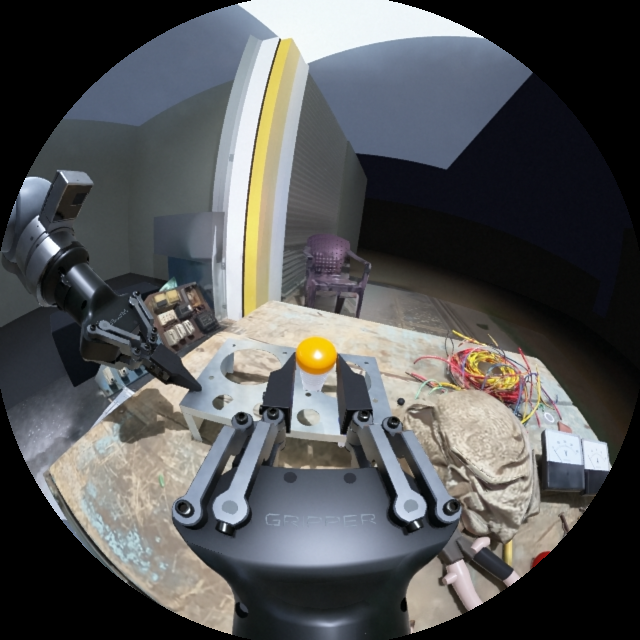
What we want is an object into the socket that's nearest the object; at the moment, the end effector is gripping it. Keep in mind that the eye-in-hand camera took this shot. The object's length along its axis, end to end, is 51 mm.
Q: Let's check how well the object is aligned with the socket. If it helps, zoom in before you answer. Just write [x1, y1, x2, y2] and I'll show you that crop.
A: [220, 300, 380, 460]
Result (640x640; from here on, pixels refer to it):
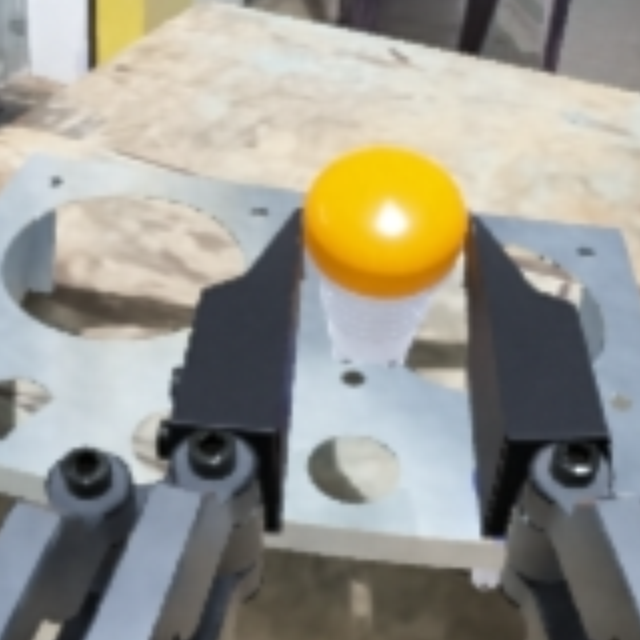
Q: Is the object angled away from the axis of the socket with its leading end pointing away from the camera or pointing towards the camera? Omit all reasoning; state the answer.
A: Away
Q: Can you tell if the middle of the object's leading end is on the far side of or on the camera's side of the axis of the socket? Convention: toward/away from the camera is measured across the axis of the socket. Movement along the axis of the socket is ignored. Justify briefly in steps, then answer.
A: Leading end at (369, 344), socket at (353, 468)
Gap along the axis ≈ 35.1 mm
Pushed straight in, it lands at (354, 455)
Its miss has a component of 12.8 px away from the camera
Scale that way ≈ 3.19 px/mm
Offset = 12.8 / 3.19 = 4.0 mm
Answer: Far side
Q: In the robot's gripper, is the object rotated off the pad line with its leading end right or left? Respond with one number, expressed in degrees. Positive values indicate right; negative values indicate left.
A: 0
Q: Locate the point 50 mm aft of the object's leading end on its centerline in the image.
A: (387, 198)
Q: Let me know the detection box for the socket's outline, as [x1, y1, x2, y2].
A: [306, 434, 400, 504]
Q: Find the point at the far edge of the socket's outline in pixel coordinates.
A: (358, 434)
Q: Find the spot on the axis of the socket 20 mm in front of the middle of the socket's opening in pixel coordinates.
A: (362, 408)
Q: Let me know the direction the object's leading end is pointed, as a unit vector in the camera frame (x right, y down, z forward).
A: [-0.09, 0.71, 0.70]
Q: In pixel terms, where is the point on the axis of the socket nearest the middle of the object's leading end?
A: (369, 357)
